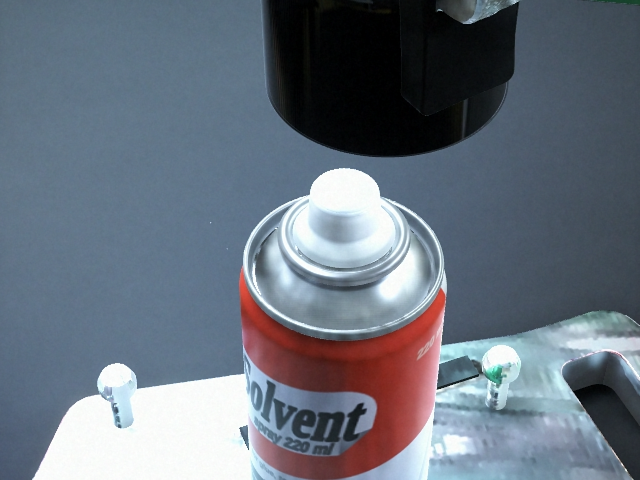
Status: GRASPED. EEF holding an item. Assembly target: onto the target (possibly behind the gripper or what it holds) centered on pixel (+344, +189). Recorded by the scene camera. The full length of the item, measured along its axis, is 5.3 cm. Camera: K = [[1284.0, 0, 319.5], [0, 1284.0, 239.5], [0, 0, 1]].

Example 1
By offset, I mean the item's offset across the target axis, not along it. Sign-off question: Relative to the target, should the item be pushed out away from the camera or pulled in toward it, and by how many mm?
Out away from the camera, 1 mm
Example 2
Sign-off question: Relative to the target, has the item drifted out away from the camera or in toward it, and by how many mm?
In toward the camera, 1 mm
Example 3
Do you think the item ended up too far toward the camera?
Yes
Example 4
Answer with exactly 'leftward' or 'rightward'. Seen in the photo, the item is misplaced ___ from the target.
rightward
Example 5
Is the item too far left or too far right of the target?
right
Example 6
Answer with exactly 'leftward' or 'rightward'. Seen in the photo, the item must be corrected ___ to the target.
leftward
